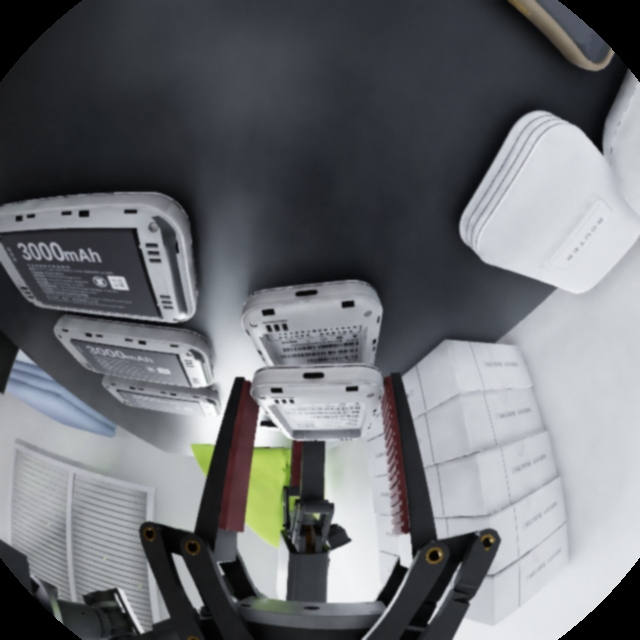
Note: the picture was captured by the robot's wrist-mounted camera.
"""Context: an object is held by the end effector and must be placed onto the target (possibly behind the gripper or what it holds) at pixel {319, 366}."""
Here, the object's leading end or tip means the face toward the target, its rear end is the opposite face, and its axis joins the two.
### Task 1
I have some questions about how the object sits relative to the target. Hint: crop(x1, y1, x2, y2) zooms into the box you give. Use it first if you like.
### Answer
crop(200, 230, 430, 460)
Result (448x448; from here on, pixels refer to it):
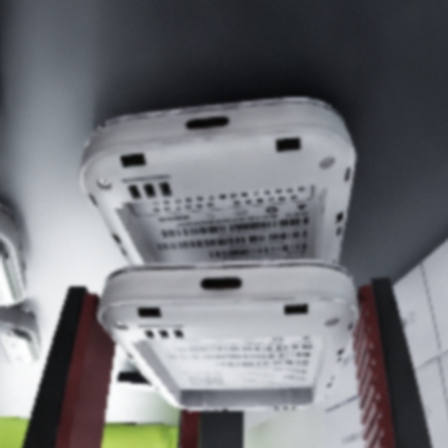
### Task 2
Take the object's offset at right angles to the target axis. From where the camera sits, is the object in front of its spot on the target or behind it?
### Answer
behind
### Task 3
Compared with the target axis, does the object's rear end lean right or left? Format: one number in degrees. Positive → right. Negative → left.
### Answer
-3
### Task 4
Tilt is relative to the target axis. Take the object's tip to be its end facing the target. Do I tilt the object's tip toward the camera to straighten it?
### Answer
Yes.
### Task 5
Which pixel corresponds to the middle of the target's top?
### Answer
[233, 264]
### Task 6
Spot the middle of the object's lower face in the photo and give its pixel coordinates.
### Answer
[238, 335]
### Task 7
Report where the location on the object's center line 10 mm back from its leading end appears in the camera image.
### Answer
[238, 365]
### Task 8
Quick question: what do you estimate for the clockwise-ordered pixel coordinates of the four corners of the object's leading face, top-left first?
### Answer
[97, 258], [352, 250], [321, 375], [175, 378]
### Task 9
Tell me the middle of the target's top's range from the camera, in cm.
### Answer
15.3 cm
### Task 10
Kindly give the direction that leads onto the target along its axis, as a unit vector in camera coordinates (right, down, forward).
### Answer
[-0.06, -0.82, 0.57]
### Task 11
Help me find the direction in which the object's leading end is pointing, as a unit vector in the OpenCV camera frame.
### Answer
[0.00, -0.80, 0.60]
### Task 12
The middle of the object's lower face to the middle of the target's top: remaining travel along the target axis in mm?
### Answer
13.6 mm
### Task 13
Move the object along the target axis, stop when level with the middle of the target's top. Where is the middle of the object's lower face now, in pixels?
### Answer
[236, 295]
